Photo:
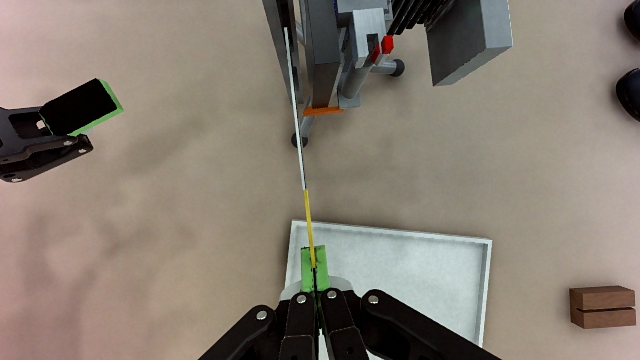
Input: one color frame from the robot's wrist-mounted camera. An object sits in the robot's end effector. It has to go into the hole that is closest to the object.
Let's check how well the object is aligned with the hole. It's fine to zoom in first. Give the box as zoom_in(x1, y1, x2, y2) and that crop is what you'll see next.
zoom_in(40, 0, 400, 360)
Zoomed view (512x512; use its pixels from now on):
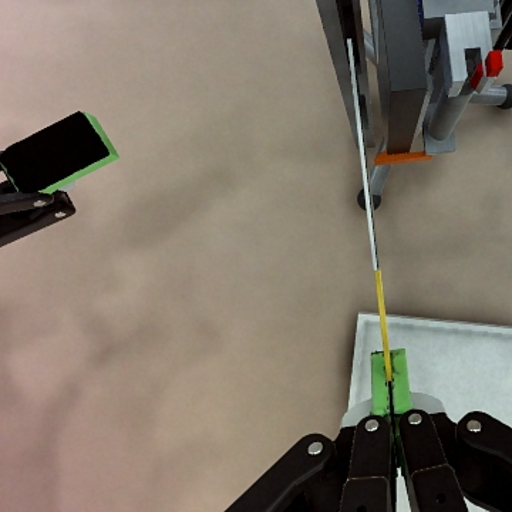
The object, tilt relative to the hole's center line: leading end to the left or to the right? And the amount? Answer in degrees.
0.6° right
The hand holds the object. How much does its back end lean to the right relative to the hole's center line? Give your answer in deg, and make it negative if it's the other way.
-0.6
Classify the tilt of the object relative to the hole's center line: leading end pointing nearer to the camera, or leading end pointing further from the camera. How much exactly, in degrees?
1.1° further
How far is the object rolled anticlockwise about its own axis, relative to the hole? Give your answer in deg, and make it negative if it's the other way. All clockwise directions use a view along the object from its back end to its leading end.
-0.5
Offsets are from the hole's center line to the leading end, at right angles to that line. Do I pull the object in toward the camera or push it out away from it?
Pull it in toward the camera, 1.8 mm.
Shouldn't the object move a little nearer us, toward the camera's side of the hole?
Yes
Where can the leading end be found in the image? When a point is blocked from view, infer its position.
[355, 76]
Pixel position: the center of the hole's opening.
[350, 41]
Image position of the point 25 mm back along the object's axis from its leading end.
[361, 130]
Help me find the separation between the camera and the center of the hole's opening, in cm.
18.3 cm
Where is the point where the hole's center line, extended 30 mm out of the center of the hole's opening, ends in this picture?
[359, 108]
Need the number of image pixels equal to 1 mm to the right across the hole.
2.2
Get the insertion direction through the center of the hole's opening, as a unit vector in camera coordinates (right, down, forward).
[-0.12, -0.99, 0.00]
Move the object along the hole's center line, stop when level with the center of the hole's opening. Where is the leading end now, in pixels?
[351, 44]
